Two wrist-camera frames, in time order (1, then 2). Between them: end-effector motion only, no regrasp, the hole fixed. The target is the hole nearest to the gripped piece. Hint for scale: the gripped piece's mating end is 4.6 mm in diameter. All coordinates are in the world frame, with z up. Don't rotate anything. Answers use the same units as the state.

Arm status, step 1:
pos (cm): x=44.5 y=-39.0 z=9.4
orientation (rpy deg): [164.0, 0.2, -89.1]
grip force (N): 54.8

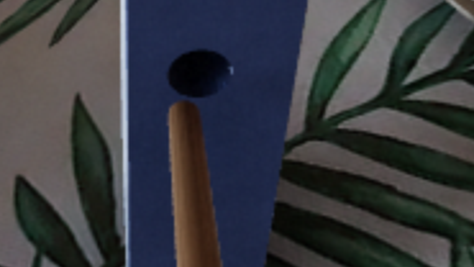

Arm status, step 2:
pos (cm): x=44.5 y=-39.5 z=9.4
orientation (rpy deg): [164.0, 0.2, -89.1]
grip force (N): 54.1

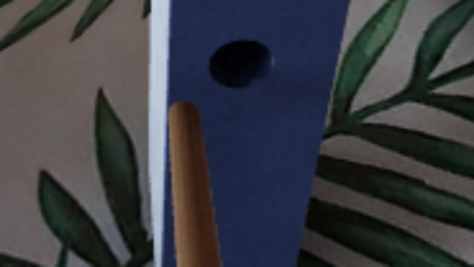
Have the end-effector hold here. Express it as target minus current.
x=0.0 y=0.0 z=0.0

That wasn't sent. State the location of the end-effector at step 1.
x=44.5 y=-39.0 z=9.4
